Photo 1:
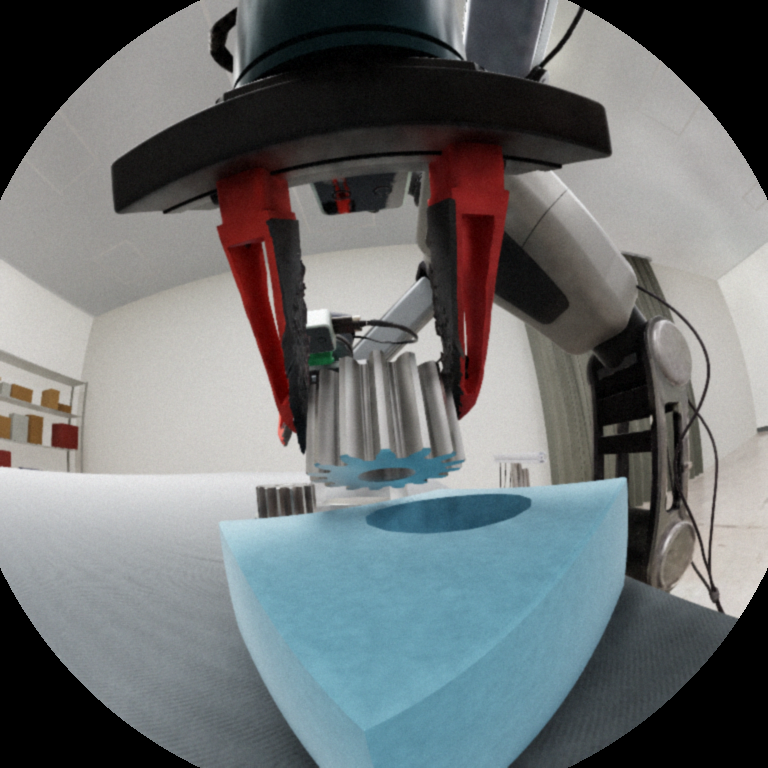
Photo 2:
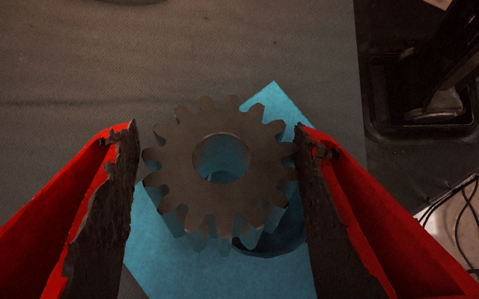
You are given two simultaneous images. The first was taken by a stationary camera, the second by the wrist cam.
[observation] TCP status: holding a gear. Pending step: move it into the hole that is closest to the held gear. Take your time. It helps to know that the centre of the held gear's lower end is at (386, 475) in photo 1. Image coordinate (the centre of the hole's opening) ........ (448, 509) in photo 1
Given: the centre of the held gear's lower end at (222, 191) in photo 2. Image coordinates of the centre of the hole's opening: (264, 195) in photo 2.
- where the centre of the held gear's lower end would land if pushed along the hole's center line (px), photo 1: (390, 515)
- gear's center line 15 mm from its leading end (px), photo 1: (382, 424)
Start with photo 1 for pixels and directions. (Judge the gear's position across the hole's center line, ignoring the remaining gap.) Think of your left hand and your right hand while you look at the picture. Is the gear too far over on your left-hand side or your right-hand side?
It's too far over on the left-hand side.
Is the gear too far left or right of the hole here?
left
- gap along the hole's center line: 11 mm
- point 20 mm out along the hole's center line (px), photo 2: (272, 192)
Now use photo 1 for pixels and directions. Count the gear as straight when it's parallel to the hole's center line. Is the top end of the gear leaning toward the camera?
No
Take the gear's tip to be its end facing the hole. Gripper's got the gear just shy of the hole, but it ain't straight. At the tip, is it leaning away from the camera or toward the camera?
Toward
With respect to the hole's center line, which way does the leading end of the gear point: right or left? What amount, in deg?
2° right
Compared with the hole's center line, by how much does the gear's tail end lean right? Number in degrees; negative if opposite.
-2
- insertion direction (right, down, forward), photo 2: [-0.06, 0.19, 0.98]
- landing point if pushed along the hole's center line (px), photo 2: (222, 193)
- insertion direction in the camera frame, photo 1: [0.09, 0.97, -0.24]
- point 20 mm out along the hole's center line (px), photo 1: (441, 436)
